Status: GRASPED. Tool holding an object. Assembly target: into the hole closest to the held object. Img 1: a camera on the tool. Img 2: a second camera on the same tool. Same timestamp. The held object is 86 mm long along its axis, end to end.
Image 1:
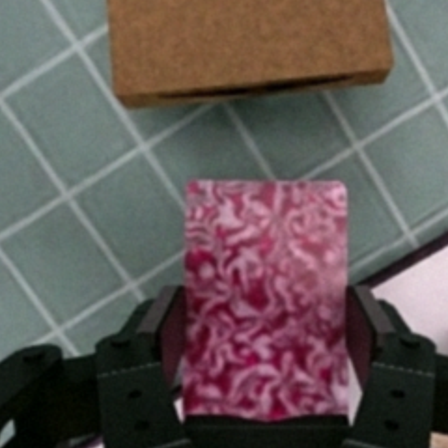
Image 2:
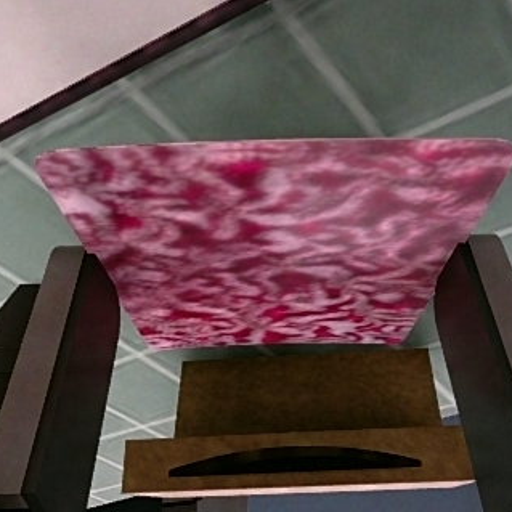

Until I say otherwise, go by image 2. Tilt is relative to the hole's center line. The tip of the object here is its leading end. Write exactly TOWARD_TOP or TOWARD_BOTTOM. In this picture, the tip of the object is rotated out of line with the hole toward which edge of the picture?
TOWARD_BOTTOM

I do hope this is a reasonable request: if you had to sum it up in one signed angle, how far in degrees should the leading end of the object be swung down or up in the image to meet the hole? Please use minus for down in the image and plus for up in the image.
+2°

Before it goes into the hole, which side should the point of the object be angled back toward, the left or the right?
It should be angled back toward the right.

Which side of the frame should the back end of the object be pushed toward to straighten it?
Left

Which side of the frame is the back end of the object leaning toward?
Right

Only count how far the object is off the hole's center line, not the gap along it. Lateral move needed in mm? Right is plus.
1.1 mm

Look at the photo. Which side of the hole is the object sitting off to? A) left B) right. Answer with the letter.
A

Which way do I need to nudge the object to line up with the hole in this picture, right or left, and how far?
Right, 1.1 mm

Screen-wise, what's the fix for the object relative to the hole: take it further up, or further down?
Take it further down on the screen.
